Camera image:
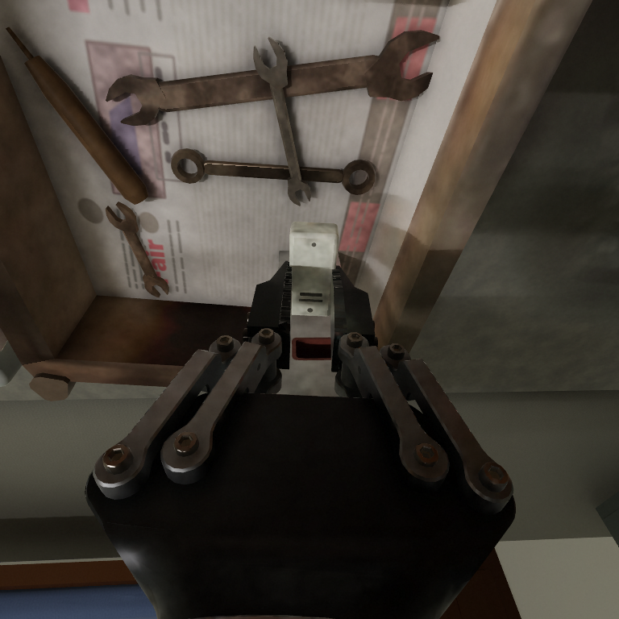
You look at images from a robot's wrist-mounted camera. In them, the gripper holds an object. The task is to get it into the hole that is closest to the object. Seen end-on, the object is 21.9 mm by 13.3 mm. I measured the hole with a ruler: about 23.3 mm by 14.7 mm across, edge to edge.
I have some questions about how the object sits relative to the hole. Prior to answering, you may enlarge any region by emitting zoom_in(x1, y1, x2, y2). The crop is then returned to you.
zoom_in(220, 220, 440, 440)
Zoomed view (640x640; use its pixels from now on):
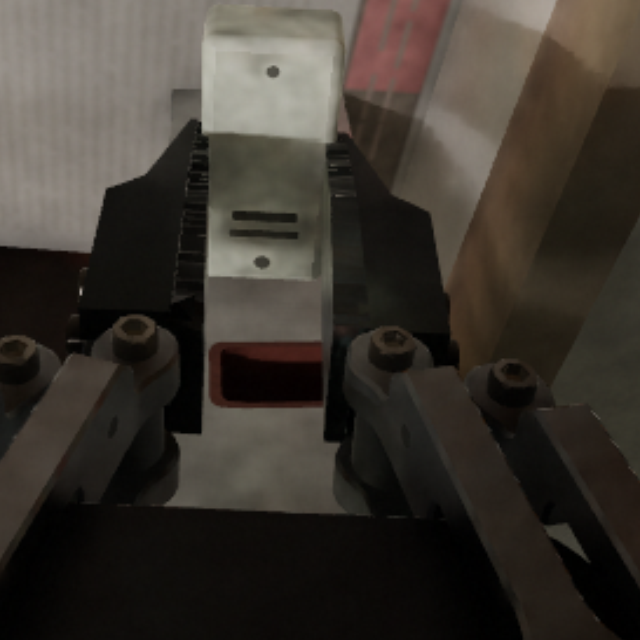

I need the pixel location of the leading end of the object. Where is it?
[261, 259]

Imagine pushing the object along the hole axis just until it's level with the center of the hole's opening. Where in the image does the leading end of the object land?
[257, 350]

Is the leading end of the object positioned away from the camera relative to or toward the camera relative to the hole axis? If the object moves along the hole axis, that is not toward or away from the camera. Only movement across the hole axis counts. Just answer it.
away

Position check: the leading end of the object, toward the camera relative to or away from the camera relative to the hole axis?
away

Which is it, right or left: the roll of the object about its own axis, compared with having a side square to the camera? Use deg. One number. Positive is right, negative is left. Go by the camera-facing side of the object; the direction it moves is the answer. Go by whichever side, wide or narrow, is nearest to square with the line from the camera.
1

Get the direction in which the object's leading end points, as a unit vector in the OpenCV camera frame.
[-0.04, 0.77, 0.64]

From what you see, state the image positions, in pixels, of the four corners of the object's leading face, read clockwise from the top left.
[204, 235], [319, 240], [321, 285], [200, 279]

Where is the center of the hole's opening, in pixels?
[281, 373]

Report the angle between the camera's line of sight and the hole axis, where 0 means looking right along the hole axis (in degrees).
43 degrees

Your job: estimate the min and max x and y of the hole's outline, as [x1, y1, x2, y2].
[220, 346, 344, 402]

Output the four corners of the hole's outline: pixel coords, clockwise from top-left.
[220, 346], [336, 346], [344, 401], [221, 402]

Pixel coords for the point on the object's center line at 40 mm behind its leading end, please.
[272, 66]

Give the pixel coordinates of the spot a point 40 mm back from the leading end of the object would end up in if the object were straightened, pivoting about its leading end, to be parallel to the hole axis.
[271, 67]

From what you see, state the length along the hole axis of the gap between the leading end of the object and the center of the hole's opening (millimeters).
24 mm

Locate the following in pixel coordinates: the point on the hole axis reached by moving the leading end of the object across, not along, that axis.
[287, 282]
